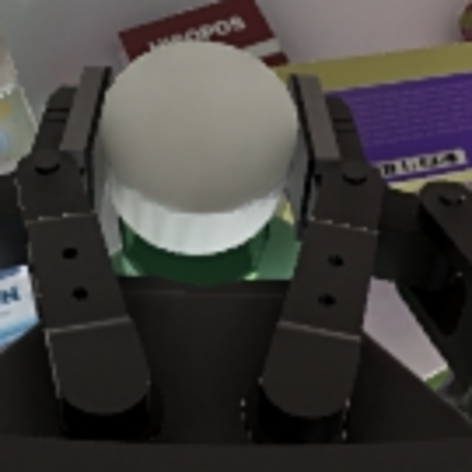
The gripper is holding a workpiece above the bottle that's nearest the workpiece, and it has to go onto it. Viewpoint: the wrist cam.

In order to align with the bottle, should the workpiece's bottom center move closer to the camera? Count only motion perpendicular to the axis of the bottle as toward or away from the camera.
yes
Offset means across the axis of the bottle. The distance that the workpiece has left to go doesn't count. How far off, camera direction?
12.5 mm too far from the camera.
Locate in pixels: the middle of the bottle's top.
[194, 227]
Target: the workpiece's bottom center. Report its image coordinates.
[195, 173]
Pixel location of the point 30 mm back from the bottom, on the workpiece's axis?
[200, 129]
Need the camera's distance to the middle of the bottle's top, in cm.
19.5 cm
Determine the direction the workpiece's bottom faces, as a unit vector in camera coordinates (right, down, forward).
[-0.08, 0.42, 0.90]
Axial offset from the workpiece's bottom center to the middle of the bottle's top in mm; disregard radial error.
Hard to tell at this size: about 1 to 21 mm. A closer look would settle it.
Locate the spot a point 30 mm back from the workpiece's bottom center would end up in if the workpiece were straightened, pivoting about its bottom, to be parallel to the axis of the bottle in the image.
[200, 120]
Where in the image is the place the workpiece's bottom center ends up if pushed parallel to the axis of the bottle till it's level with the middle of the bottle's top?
[194, 179]
